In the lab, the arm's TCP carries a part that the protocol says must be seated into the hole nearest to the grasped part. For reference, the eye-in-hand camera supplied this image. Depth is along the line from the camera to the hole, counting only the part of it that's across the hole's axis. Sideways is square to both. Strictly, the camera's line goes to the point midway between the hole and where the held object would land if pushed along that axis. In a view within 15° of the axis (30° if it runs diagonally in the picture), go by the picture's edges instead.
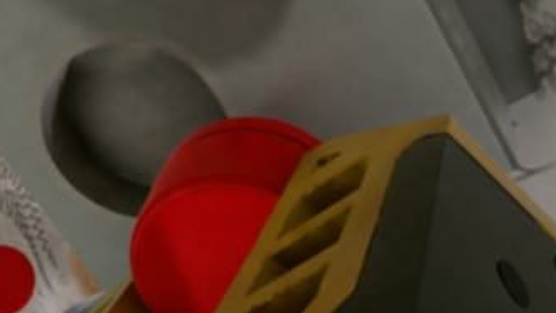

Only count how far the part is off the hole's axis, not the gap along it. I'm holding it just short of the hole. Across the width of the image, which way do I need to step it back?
To the left.
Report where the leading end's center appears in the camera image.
(258, 205)
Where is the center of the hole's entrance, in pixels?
(136, 135)
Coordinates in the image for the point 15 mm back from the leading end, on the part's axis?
(239, 267)
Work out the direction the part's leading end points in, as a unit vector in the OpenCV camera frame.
[0.15, -0.45, 0.88]
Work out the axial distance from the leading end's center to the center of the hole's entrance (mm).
12.6 mm
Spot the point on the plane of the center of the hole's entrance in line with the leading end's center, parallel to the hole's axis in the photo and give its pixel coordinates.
(271, 162)
